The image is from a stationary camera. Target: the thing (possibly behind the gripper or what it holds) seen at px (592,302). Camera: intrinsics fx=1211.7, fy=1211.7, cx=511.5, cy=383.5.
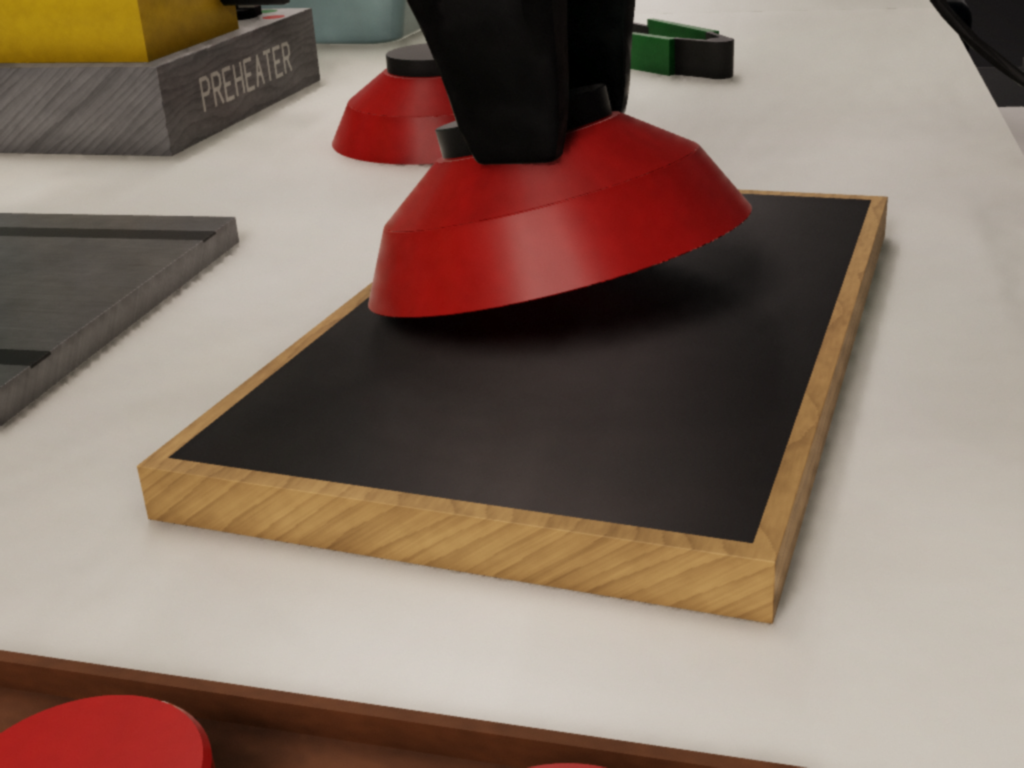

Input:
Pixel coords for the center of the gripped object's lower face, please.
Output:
(556, 252)
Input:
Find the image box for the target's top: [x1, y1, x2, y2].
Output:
[133, 177, 889, 563]
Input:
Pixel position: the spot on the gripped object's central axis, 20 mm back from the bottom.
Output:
(538, 180)
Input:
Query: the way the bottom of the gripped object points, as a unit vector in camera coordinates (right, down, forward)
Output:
[0.25, 0.93, 0.27]
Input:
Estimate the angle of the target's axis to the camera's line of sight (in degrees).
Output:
68.4°
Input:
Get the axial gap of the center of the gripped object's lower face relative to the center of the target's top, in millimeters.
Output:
17.2 mm
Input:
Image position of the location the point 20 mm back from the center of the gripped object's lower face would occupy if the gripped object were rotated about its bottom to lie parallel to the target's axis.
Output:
(553, 180)
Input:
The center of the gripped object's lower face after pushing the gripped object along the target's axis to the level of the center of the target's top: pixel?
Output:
(559, 311)
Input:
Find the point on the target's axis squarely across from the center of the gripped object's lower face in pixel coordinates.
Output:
(590, 244)
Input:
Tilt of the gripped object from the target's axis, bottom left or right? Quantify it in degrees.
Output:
right, 11.8°
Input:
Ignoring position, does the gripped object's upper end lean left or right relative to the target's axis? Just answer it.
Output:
left
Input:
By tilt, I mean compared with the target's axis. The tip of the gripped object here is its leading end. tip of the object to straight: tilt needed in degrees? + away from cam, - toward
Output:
+8.8°
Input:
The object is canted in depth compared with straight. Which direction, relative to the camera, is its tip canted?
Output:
Toward the camera
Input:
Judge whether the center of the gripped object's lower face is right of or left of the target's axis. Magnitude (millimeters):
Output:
left, 9.2 mm
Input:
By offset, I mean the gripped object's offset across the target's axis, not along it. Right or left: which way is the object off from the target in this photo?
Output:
It's off to the left.
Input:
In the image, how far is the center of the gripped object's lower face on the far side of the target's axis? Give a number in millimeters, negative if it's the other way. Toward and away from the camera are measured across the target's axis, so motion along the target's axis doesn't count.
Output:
-6.2
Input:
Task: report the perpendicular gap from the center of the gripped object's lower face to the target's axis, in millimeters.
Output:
11.1 mm
